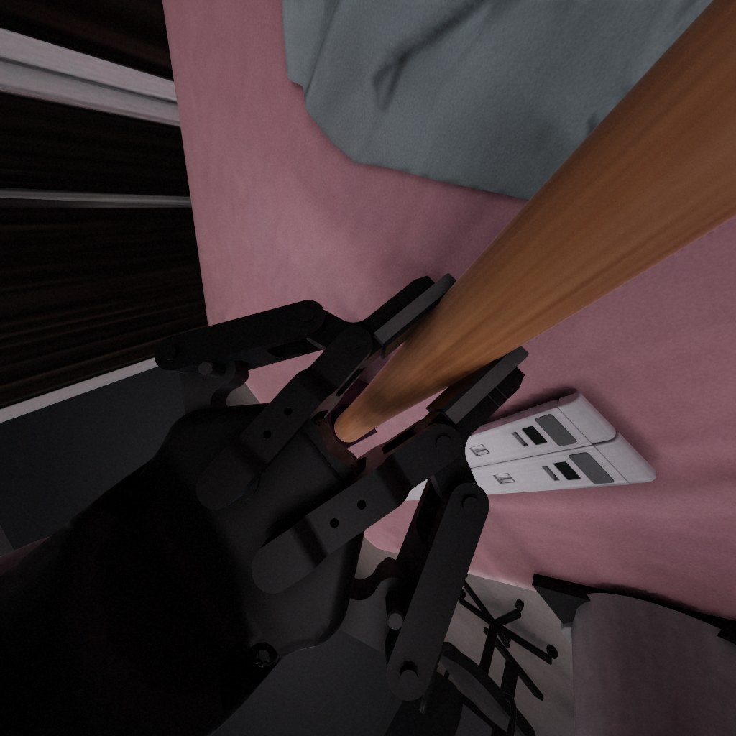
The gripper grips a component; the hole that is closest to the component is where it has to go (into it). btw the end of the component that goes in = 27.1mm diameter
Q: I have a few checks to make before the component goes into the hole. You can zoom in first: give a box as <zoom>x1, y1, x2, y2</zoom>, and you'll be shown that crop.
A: <zoom>310, 390, 410, 490</zoom>
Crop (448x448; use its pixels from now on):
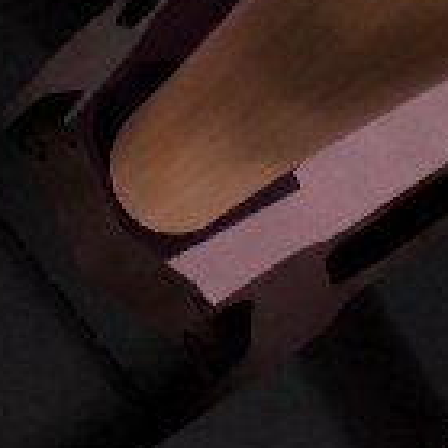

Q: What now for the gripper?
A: Tilt the component's rear end 5° left and 5° down in the image, pivoting on its leading end. Shift the component 2.0 mm left and 9.4 mm up in the image. Then slide it straight in.
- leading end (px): (171, 168)
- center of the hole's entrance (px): (160, 125)
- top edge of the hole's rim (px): (162, 60)
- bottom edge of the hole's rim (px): (157, 194)
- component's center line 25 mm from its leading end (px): (209, 136)
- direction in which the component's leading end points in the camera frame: [-0.36, 0.45, 0.82]
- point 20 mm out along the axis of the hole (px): (179, 106)

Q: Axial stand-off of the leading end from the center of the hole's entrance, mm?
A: Hard to tell from nearly end-on: about 0 to 16 mm. A side view would settle it.
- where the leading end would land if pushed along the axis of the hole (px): (167, 171)
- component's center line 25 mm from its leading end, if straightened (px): (198, 148)
